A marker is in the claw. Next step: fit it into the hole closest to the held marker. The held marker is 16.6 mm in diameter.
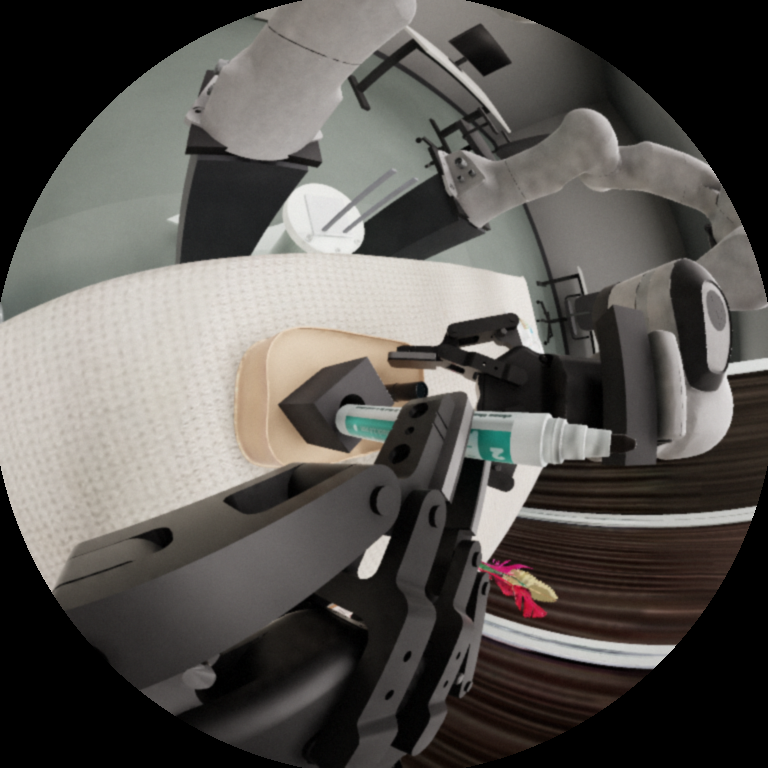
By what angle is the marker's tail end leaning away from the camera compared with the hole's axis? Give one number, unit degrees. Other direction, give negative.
-0.6
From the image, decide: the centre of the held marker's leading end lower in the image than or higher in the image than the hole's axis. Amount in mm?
5.1 mm lower
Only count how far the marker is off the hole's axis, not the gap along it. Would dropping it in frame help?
No
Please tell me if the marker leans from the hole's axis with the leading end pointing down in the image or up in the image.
up
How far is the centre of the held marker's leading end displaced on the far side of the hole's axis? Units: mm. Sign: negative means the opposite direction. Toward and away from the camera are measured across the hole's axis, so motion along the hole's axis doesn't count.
-3.7
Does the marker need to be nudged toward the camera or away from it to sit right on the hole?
Away from it
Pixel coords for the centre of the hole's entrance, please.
[353, 410]
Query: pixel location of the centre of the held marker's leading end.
[348, 419]
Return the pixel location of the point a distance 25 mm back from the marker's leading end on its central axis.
[377, 423]
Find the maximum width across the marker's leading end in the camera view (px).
31
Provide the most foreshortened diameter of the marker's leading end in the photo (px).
25
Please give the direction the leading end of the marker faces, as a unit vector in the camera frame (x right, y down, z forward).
[-0.66, 0.03, 0.75]
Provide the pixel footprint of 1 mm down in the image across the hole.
1.8
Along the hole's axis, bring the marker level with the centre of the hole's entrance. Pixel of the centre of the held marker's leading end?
[347, 419]
